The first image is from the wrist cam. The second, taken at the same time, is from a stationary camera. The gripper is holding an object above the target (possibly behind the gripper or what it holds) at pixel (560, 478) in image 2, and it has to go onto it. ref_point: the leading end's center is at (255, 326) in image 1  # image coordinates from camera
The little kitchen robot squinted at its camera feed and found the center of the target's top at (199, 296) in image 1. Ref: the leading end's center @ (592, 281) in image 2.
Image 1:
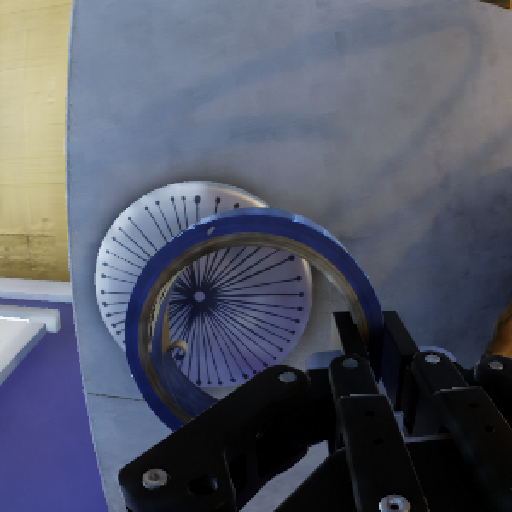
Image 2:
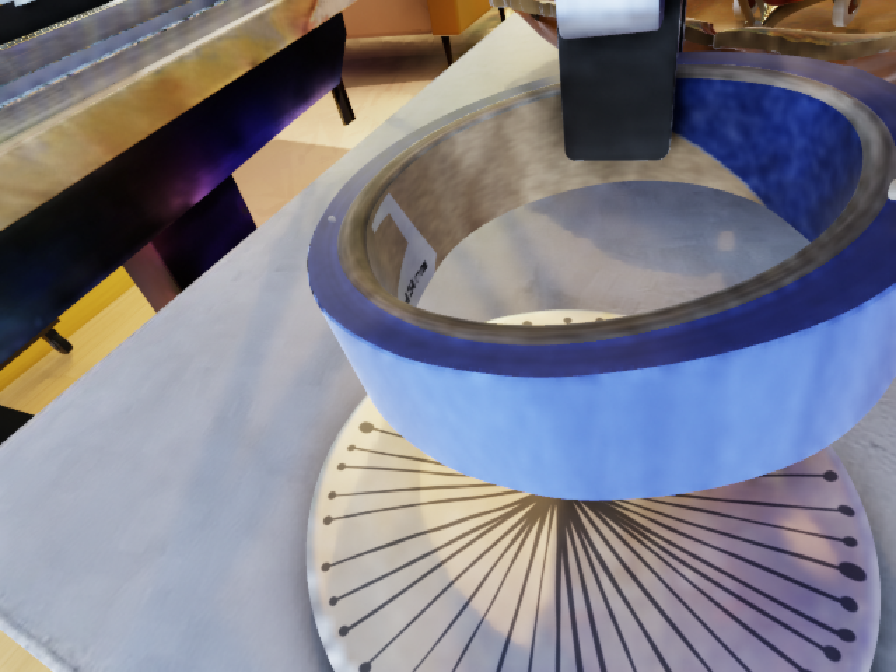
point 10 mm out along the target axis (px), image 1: (196, 305)
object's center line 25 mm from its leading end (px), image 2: (578, 160)
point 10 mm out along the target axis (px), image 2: (559, 449)
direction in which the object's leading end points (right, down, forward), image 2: [0.27, 0.72, 0.64]
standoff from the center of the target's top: 28.8 mm
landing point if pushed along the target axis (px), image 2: (591, 380)
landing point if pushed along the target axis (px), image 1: (257, 298)
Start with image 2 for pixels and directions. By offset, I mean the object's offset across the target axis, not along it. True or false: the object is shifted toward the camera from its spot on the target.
False
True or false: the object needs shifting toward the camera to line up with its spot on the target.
True
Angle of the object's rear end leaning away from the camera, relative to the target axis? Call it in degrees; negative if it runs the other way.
+1
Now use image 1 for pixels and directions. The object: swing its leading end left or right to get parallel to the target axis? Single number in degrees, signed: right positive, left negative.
-2
